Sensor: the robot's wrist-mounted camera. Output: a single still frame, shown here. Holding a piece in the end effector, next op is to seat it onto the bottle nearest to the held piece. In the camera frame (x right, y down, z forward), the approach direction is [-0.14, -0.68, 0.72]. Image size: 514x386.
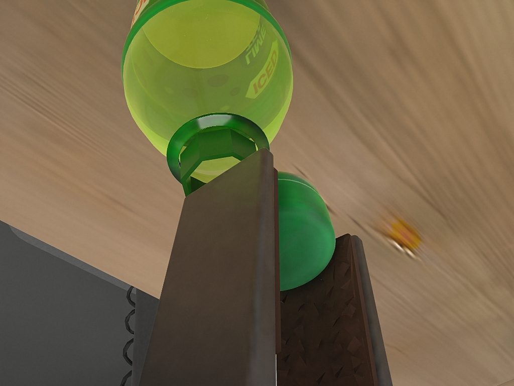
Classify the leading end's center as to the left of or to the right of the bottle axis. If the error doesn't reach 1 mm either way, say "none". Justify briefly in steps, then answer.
Leading end at (270, 215), bottle at (222, 185)
Gap along the axis ≈ 14.6 mm
Pushed straight on, it lands at (262, 180)
Its miss has a component of 40.2 px to the right
Scale that way ≈ 3.4 px/mm
Offset = 40.2 / 3.4 = 11.8 mm
Answer: Right

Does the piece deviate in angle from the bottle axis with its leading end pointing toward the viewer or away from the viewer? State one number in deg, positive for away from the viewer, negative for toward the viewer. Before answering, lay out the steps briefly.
Leading end at (270, 215)
10 mm back along its center line: (276, 239)
If it were straight, that would be at (276, 243)
The difference has a component of 3.1 px toward the viewer
At about 2.53 px/mm, that's 3.1 / 2.53 = 1.2 mm
Its back end leans asin(1.2 / 10) = 7° that way, so its leading end points away from the viewer
Answer: 7
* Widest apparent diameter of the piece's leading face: 107 px
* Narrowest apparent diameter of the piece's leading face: 82 px
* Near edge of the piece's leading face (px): (264, 171)
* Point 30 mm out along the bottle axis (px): (233, 265)
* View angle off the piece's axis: 40°
